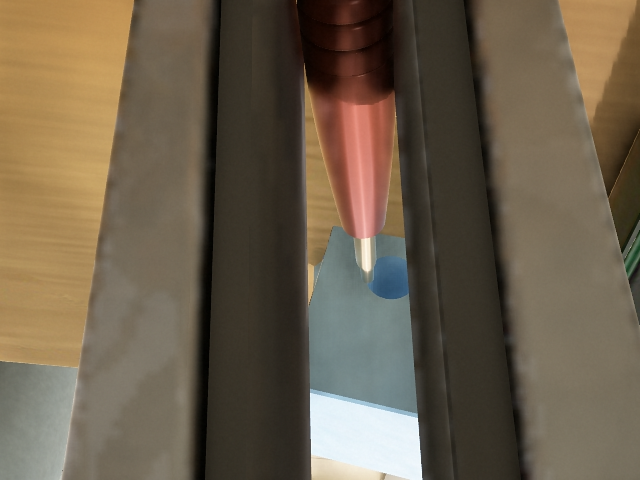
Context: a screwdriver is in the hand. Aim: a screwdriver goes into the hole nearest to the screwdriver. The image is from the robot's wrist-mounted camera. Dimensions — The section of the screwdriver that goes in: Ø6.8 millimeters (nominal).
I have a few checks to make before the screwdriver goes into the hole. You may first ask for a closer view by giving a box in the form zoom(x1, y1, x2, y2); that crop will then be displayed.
zoom(270, 180, 440, 350)
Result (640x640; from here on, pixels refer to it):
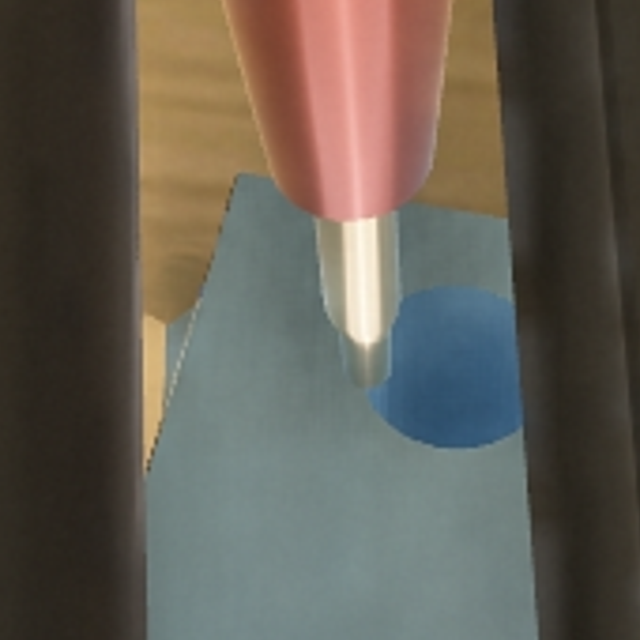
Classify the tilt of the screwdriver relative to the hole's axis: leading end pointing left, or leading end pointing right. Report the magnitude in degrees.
1° right
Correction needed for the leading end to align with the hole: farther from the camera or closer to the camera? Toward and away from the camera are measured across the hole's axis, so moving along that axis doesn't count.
Farther
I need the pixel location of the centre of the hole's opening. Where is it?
(455, 365)
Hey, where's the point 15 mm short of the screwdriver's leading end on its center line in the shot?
(355, 213)
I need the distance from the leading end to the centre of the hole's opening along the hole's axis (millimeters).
1.7
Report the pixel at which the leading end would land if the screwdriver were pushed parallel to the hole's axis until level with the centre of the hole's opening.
(369, 406)
